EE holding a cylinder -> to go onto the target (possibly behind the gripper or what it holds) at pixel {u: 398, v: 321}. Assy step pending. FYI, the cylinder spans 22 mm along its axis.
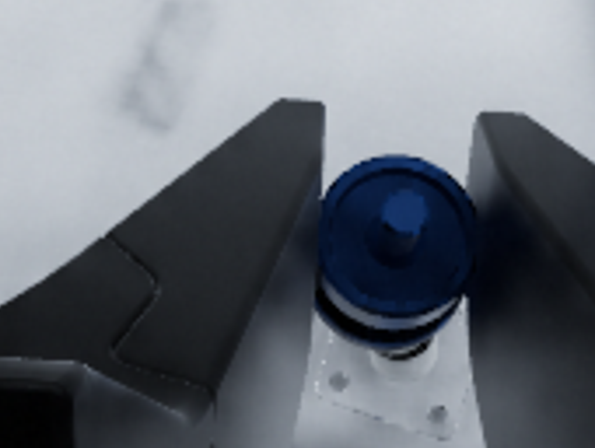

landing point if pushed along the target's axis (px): (396, 338)

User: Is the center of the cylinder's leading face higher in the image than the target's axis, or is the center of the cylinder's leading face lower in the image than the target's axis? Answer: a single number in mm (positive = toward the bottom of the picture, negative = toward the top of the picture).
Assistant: +1.9
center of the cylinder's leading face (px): (384, 271)

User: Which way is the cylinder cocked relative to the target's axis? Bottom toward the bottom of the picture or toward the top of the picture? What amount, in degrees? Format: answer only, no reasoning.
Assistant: 3° up

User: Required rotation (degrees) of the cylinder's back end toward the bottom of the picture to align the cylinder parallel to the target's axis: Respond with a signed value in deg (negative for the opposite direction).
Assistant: -3
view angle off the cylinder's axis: 12°

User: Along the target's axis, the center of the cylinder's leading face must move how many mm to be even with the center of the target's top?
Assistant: Can't tell exactly from nearly end-on: about 21 to 37 mm. A look from the side would settle it.
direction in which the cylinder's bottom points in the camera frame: [0.01, 0.29, 0.96]
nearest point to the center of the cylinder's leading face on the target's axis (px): (387, 250)
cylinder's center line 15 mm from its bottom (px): (397, 233)
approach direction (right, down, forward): [0.12, 0.35, 0.93]
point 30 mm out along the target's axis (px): (387, 249)
